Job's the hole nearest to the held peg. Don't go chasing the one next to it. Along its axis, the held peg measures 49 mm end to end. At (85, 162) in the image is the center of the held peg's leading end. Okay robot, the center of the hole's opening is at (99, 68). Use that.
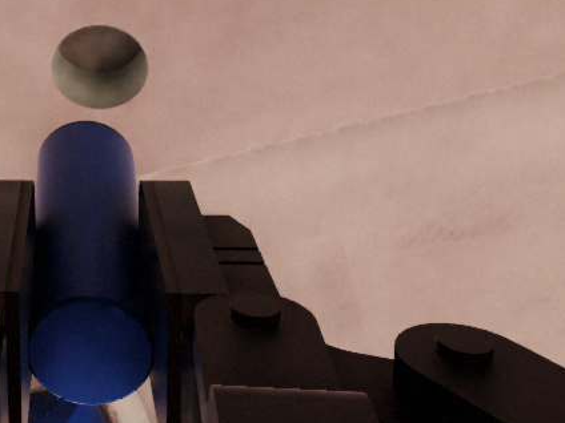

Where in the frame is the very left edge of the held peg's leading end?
(37, 161)
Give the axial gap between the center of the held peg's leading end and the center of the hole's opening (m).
0.0180
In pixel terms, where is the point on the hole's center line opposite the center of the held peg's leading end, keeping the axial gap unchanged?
(99, 122)
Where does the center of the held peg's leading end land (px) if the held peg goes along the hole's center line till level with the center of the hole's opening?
(86, 105)
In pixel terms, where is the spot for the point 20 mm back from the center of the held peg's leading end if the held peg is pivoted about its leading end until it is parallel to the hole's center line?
(84, 239)
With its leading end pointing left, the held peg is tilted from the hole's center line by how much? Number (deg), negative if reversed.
1
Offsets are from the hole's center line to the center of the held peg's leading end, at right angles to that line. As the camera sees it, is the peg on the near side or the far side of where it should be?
the far side
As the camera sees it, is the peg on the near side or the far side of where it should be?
the far side
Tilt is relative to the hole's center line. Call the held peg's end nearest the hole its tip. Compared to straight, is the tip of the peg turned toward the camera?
No
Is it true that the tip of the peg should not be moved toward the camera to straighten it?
No
